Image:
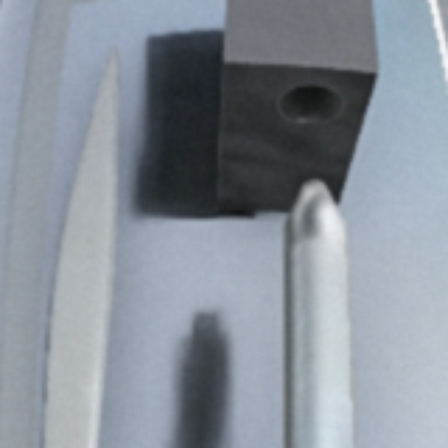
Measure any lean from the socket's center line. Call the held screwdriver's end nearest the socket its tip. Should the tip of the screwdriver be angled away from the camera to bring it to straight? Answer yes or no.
no
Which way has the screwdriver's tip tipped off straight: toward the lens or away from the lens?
Away from the lens, by 5°.
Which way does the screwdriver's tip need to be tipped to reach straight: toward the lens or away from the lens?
Toward the lens, by 5°.
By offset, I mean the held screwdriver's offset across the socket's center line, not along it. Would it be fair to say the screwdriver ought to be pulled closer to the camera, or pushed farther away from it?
pushed
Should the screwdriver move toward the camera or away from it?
away
